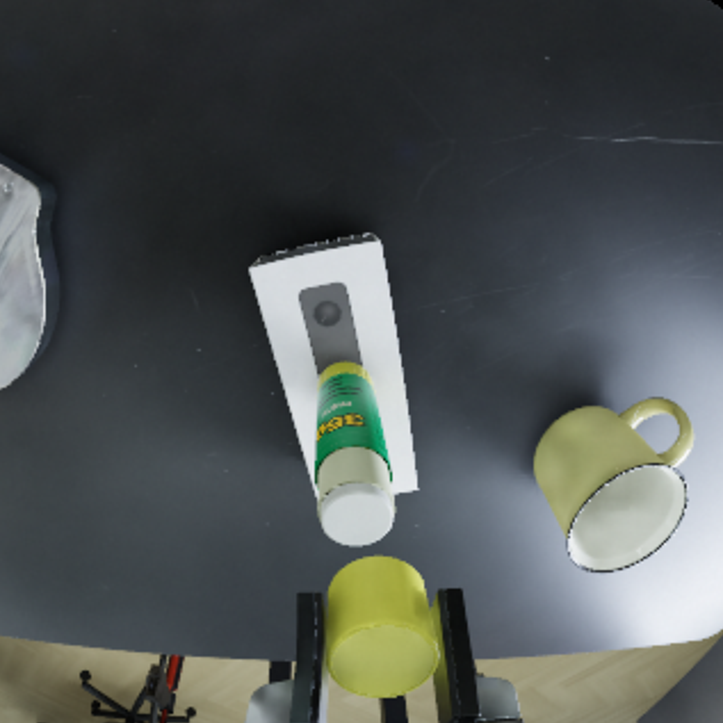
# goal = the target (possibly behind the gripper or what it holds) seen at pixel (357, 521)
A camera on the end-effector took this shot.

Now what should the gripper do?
Swing the held part's back end 13° away from the camera, pivoting on its leading end. Shift the held part 3.8 mm left and 8.1 mm toward the camera. Then slide it straight on.
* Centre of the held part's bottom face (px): (376, 596)
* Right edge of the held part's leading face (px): (424, 591)
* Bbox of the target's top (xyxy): [320, 491, 393, 547]
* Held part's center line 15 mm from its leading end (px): (379, 628)
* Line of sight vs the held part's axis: 38°
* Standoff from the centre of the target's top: 26.9 mm
